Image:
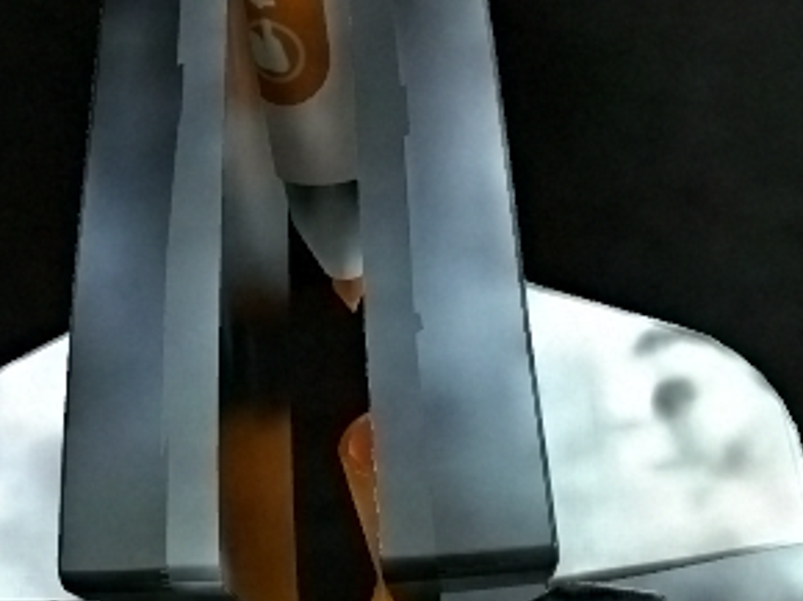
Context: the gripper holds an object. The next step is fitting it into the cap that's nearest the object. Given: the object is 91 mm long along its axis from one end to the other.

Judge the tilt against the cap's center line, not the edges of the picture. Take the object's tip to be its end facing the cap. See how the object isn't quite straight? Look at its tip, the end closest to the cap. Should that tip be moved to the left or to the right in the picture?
Right

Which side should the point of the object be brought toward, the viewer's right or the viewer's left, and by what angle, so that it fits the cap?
The viewer's right, 5°

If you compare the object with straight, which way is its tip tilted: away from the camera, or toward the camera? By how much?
Away from the camera, 11 degrees

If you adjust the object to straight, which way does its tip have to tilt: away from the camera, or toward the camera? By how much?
Toward the camera, 11 degrees

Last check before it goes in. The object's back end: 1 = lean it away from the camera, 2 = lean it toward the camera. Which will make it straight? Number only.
1

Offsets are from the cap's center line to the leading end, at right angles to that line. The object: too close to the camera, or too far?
Too close

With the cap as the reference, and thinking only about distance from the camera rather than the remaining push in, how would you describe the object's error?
Closer to the camera than the target
